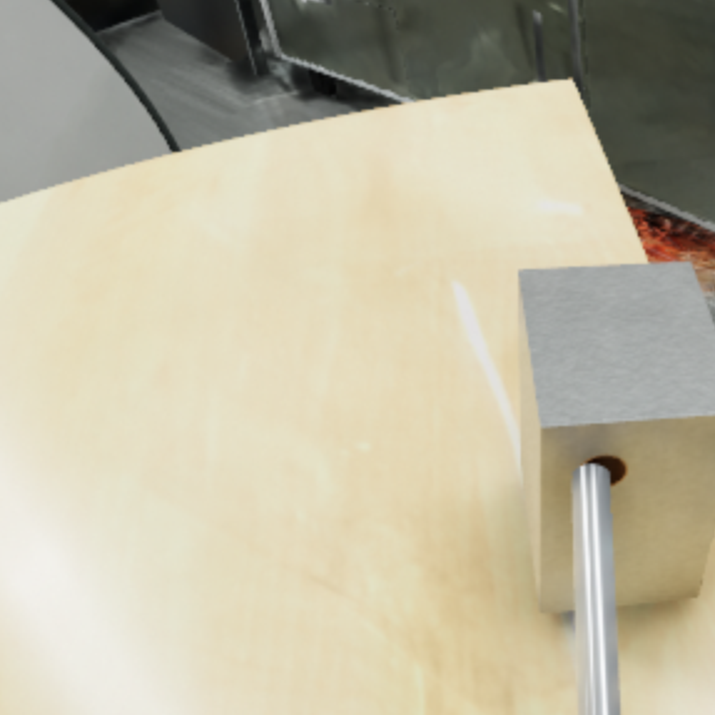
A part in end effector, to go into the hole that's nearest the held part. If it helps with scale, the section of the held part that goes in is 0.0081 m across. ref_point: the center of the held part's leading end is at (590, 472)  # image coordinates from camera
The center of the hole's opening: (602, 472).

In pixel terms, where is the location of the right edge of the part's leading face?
(609, 471)

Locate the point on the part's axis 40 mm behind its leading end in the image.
(596, 656)

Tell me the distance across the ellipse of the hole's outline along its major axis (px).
47 px

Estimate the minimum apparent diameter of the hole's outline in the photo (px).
31 px

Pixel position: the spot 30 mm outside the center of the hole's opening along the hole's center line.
(626, 591)

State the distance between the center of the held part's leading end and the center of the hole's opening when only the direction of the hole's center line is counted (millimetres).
2.4 mm

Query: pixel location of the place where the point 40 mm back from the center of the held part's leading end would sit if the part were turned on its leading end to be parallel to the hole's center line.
(622, 641)

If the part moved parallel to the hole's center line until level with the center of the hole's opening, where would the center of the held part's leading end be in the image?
(589, 463)

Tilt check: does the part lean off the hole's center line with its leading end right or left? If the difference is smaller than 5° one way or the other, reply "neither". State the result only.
right

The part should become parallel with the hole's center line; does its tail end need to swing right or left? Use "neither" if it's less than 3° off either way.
right

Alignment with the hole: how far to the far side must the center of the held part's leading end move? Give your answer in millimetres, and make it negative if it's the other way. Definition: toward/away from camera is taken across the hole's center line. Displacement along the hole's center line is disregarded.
3.6

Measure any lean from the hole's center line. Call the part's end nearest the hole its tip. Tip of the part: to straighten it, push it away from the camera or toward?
Away

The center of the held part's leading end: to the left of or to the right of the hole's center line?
left

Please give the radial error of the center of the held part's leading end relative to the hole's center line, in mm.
4.3 mm
